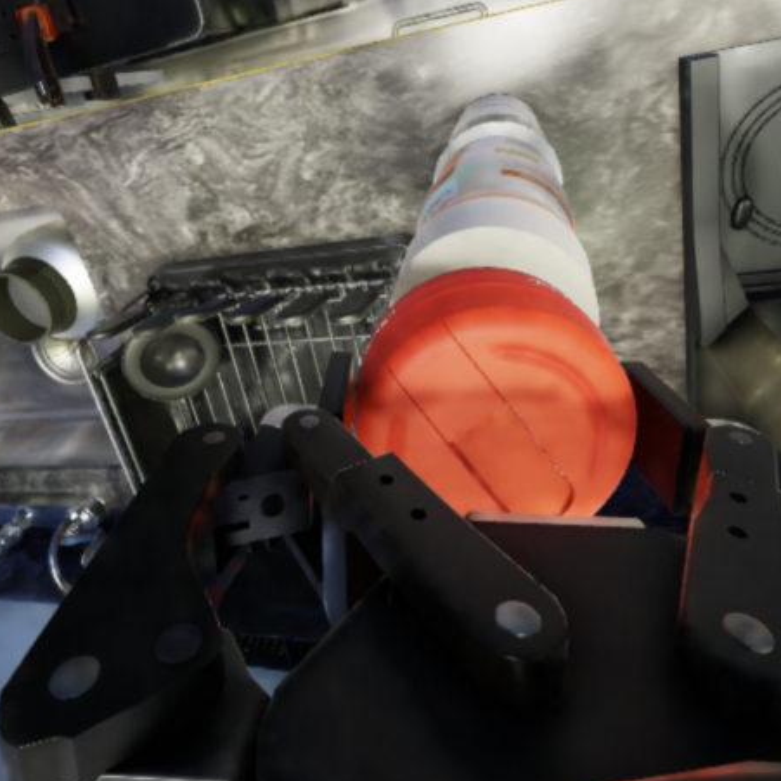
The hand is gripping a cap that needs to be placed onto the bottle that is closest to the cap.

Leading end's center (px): (477, 382)
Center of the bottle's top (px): (488, 327)
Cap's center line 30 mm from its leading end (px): (496, 443)
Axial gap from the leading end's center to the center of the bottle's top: 12.1 mm
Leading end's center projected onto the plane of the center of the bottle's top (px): (478, 360)
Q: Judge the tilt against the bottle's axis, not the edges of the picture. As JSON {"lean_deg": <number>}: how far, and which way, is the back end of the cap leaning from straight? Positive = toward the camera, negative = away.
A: {"lean_deg": 5}
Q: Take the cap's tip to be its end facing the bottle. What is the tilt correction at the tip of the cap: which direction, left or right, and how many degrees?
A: Right, 11°
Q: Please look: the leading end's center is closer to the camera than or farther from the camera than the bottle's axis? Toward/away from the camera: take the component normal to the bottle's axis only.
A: Farther
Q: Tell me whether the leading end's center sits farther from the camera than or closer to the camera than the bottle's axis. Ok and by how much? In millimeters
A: Farther, 12.8 mm
